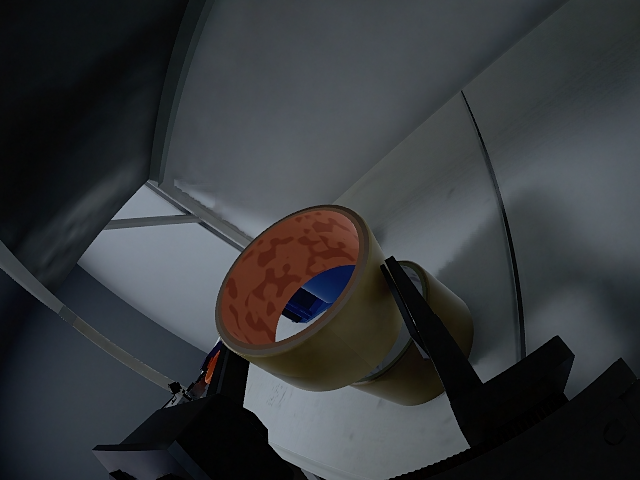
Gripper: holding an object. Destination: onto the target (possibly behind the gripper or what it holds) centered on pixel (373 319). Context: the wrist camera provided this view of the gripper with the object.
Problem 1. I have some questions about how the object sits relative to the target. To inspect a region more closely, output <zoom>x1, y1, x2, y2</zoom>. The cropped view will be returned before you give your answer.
<zoom>210, 200, 490, 480</zoom>
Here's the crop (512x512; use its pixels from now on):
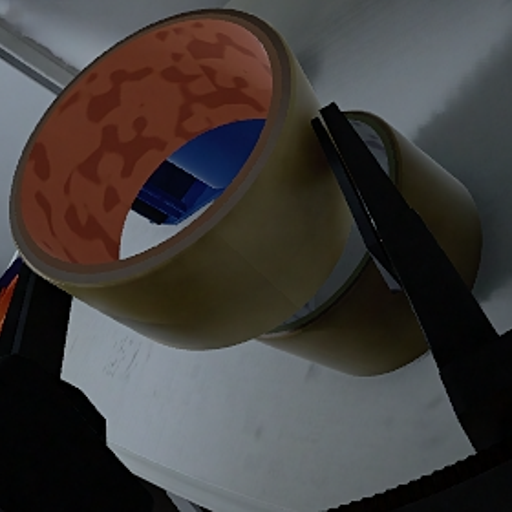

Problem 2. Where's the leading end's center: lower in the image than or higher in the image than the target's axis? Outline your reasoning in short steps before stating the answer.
Leading end at (219, 216), target at (298, 218)
Gap along the axis ≈ 25.0 mm
Pushed straight on, it lands at (278, 248)
Its miss has a component of 36.3 px toward the bottom of the picture
Scale that way ≈ 3.02 px/mm
Offset = 36.3 / 3.02 = 12.0 mm
Answer: lower

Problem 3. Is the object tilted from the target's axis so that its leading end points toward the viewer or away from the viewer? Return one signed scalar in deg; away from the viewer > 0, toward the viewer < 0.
+24

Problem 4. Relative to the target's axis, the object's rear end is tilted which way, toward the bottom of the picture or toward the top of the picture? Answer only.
up
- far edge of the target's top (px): (246, 192)
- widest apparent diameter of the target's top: 257 px
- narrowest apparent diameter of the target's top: 144 px
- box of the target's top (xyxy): [218, 108, 399, 340]
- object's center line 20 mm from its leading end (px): (186, 182)
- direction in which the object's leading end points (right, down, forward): [0.49, 0.66, 0.57]
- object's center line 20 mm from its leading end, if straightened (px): (166, 185)
